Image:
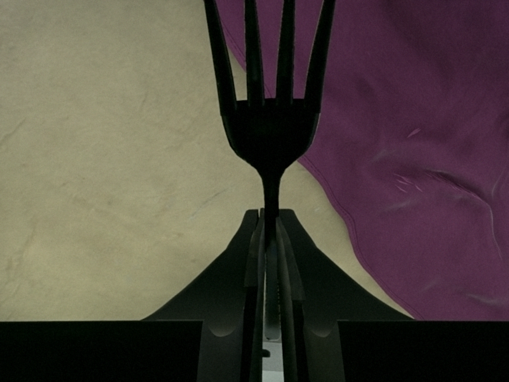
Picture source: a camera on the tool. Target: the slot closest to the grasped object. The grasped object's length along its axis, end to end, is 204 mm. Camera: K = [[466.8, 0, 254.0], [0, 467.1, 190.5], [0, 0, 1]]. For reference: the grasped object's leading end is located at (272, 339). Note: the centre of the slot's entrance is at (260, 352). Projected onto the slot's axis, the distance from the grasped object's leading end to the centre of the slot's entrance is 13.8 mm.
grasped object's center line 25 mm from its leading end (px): (272, 324)
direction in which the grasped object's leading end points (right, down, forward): [0.03, 0.56, 0.83]
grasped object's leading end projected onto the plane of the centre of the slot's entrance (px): (265, 347)
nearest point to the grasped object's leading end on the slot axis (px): (267, 345)
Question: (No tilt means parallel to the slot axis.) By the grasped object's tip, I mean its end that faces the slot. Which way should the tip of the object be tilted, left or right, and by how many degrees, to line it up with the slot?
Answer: Left, 17 degrees
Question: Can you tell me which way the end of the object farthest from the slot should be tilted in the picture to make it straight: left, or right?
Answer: Right
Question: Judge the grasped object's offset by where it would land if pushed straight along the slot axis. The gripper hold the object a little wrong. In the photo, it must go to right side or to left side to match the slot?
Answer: Left side
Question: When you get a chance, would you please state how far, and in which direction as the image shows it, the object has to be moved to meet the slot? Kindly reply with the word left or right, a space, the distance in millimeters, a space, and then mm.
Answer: left 3.0 mm
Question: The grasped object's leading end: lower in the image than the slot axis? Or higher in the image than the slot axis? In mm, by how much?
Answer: 3.2 mm higher
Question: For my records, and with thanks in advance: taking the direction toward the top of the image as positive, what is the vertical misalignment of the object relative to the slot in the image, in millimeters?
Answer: +3.2 mm
